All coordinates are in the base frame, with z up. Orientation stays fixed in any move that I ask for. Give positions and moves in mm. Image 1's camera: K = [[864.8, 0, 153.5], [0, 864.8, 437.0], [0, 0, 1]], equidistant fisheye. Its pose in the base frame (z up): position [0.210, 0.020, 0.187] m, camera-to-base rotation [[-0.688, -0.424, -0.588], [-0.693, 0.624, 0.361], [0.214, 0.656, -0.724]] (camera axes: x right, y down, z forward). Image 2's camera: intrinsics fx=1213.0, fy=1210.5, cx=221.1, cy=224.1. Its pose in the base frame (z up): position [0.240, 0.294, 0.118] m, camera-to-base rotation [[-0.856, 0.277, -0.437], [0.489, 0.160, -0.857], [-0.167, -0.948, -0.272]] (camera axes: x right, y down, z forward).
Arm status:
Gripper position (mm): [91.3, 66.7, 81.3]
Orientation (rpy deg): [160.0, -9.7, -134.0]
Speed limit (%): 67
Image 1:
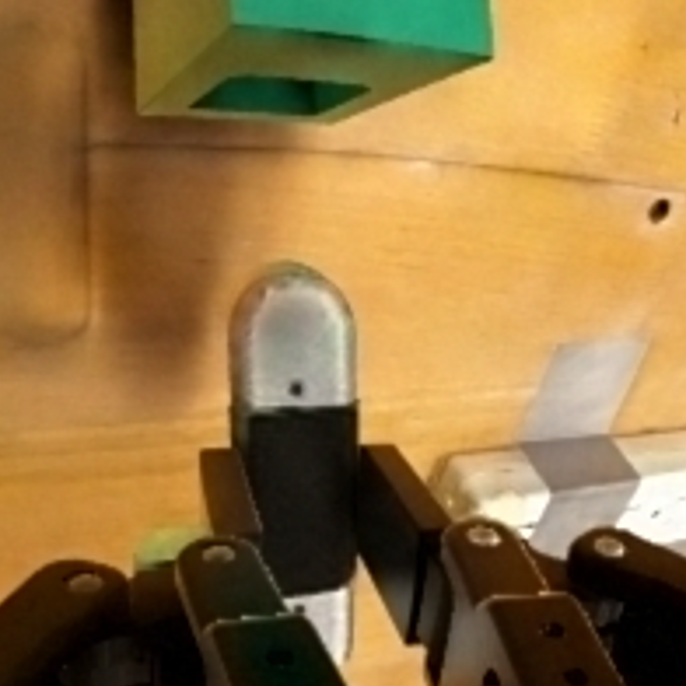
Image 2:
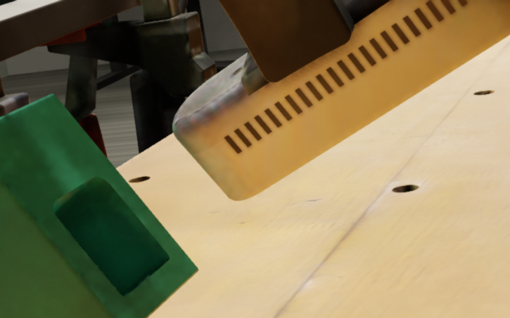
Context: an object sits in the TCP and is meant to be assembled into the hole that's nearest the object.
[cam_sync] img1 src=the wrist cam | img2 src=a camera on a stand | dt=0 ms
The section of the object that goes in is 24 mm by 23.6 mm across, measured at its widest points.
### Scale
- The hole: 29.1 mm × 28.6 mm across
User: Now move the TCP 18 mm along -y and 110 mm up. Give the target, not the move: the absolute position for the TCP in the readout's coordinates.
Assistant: [91.3, 48.7, 191.3]
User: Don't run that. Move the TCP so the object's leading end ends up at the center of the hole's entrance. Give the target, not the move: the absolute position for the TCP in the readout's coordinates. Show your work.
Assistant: Now at [91.3, 66.7, 81.3]
Move by [17.5, -20.9, -17.4]
x: 91.3 + 17.5 = 108.8
y: 66.7 - 20.9 = 45.8
z: 81.3 - 17.4 = 63.9
So: [108.8, 45.8, 63.9]
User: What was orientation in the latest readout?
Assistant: [160.0, -9.7, -134.0]
